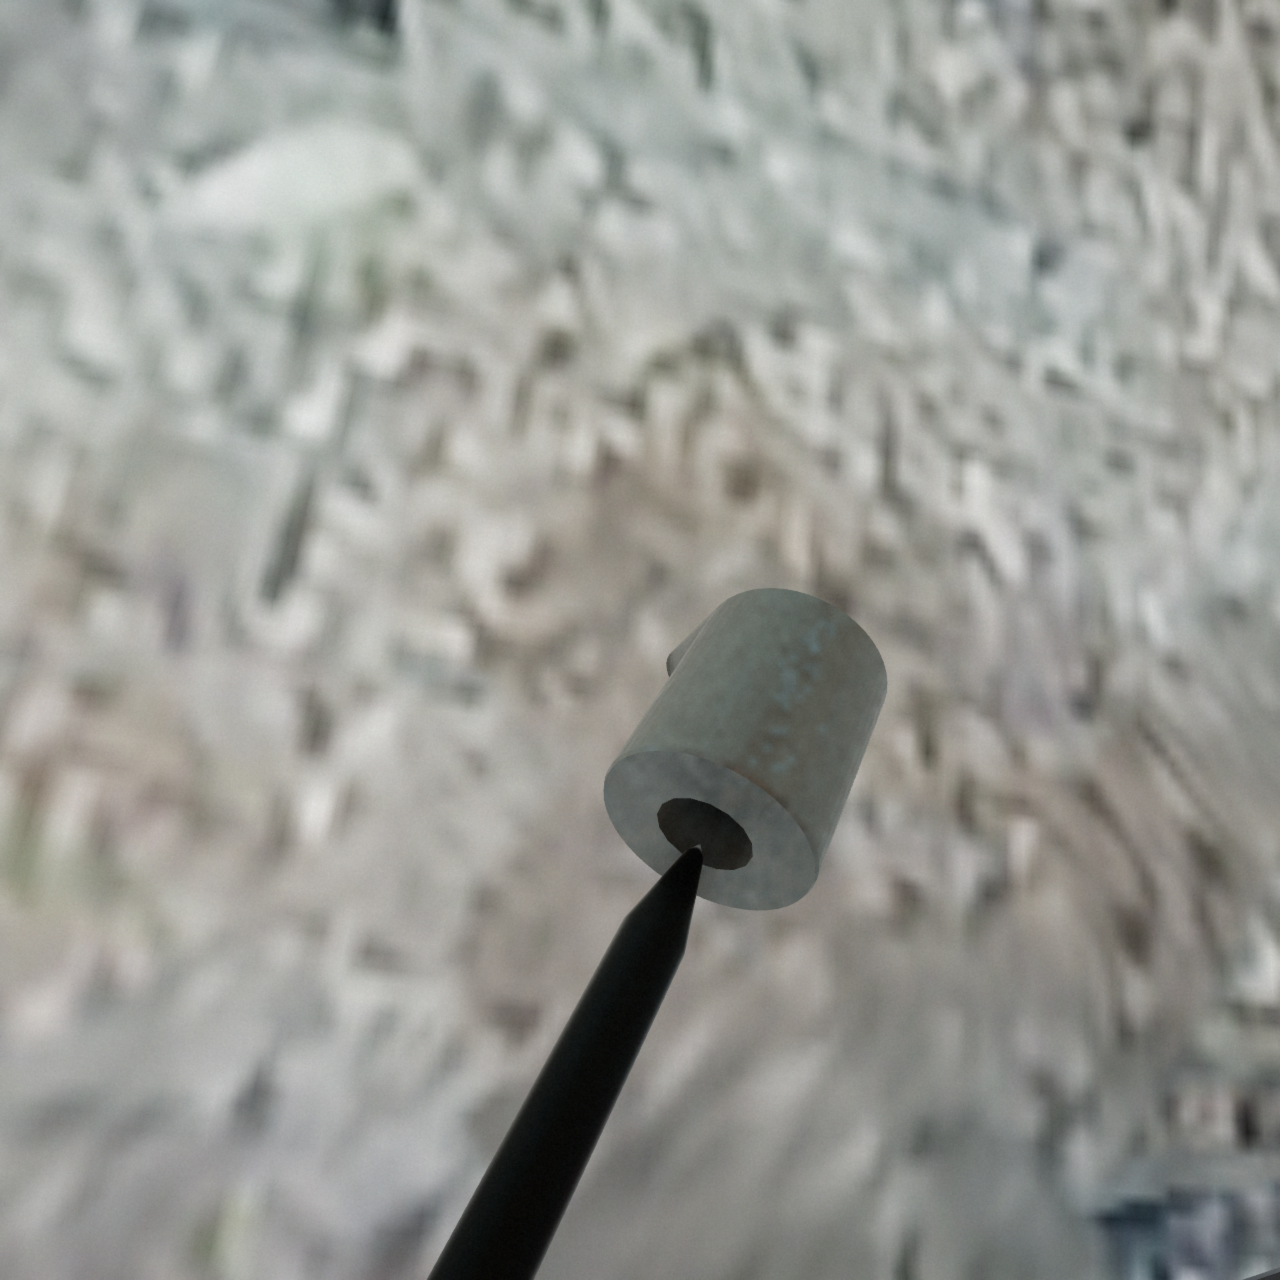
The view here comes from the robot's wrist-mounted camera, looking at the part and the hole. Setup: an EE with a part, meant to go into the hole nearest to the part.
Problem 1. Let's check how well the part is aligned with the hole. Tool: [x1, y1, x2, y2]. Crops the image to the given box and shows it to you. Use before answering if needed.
[430, 730, 800, 1100]
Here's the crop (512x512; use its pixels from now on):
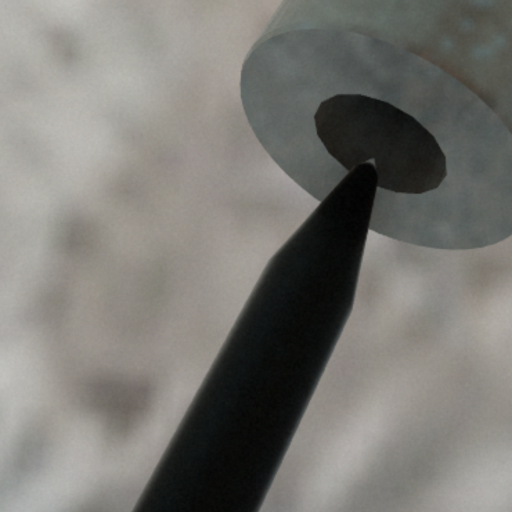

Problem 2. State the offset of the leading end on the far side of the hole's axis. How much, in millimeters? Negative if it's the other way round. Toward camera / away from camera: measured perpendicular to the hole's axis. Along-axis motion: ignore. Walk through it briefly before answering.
Leading end at (373, 157), hole at (379, 145)
Gap along the axis ≈ 0.4 mm
Pushed straight in, it lands at (375, 154)
Its miss has a component of 10.1 px away from the camera
Scale that way ≈ 6.41 px/mm
Offset = 10.1 / 6.41 = 1.6 mm
Answer: 1.6

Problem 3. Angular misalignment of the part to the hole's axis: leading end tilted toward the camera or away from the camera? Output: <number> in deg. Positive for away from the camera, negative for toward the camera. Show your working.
If it were straight, the part would be seen about 57° from end-on
It's seen about 54° from end-on
Its rear end leans 57 - 54 = 3° toward the camera, so its leading end points away from the camera
Answer: 3
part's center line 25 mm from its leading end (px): (244, 414)
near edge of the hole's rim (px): (398, 107)
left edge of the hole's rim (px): (315, 109)
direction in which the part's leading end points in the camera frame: [0.42, -0.56, 0.71]
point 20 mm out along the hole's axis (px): (274, 347)
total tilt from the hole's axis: 4°
